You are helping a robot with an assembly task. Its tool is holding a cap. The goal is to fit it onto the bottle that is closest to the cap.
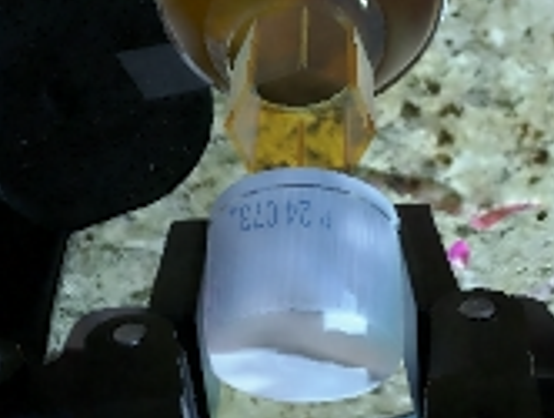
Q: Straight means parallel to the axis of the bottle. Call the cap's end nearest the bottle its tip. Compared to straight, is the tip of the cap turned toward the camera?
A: Yes
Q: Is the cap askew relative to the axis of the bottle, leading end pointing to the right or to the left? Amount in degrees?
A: 0.8 degrees left
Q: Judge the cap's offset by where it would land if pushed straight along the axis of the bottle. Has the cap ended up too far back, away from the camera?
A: Yes
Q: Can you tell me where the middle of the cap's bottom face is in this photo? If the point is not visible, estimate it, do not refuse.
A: (303, 226)
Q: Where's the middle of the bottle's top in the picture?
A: (300, 130)
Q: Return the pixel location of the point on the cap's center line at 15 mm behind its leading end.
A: (301, 307)
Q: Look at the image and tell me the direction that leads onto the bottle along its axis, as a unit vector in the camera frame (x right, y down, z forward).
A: [-0.01, -0.51, 0.86]
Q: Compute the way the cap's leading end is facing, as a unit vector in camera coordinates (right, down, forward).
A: [-0.01, -0.72, 0.69]
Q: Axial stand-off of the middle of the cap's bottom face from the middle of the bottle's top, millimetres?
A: 15.9 mm
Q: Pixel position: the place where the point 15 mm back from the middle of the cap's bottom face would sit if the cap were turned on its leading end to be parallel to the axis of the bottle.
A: (301, 290)
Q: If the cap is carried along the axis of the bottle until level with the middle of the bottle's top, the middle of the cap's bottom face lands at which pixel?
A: (306, 168)
